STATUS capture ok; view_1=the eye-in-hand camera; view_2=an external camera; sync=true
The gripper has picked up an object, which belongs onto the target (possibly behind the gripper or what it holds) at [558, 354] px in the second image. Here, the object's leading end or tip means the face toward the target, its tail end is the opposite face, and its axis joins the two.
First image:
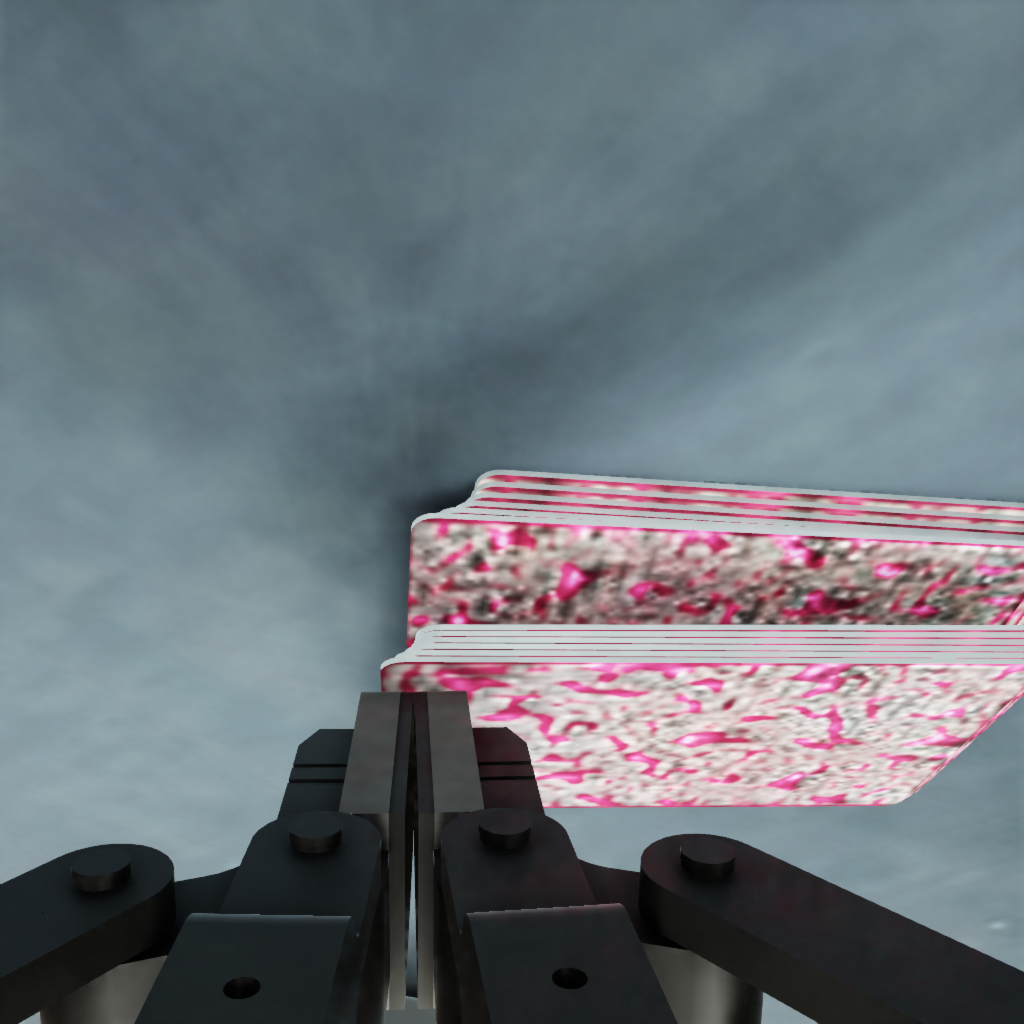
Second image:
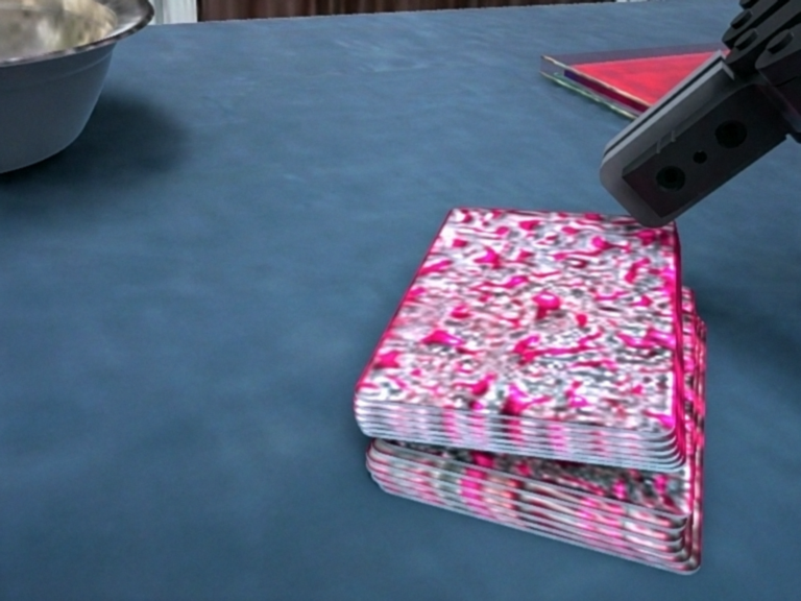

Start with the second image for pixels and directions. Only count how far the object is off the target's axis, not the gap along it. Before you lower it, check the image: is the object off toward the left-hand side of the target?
Yes

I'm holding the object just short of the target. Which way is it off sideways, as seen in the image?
Left.

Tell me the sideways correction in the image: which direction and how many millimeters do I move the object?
Right, 4.9 mm

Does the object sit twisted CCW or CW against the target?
It sits twisted 2° CCW.

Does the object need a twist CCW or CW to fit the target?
It needs a 2° twist CW.

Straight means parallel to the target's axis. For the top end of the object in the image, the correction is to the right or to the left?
right

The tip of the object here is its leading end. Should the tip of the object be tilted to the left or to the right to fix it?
The tip should be tilted to the left.
